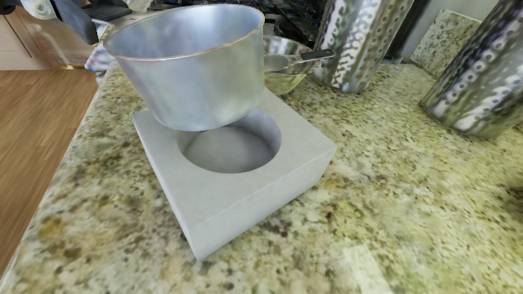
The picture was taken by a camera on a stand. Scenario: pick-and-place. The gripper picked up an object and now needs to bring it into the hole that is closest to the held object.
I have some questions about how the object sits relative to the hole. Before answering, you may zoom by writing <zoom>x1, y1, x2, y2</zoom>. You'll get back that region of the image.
<zoom>70, 0, 310, 240</zoom>
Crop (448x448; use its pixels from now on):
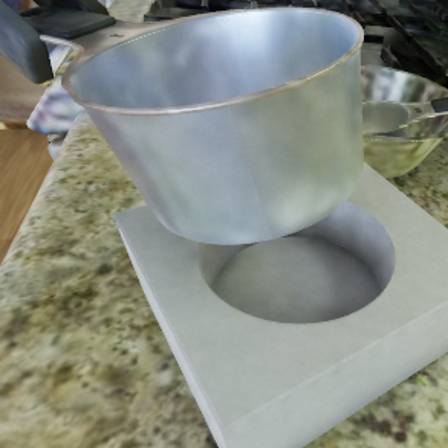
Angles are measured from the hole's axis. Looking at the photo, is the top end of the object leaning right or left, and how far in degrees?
Left, 12°
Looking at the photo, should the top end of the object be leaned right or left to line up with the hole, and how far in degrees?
Right, 12°
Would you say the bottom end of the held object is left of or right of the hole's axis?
Left
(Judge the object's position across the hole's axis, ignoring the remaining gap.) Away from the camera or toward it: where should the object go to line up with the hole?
Toward it
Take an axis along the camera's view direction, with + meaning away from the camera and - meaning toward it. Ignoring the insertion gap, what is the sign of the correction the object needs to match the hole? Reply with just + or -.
-
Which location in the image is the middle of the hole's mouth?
(300, 245)
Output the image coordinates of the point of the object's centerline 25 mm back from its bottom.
(241, 115)
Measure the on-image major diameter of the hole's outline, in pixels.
198
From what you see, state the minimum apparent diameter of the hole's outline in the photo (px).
133
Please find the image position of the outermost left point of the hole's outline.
(197, 245)
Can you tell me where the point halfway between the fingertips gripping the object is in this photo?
(74, 50)
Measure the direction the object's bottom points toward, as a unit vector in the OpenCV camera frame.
[0.09, 0.68, 0.72]
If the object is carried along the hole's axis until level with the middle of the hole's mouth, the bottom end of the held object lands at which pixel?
(264, 234)
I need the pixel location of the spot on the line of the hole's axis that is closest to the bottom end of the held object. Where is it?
(301, 190)
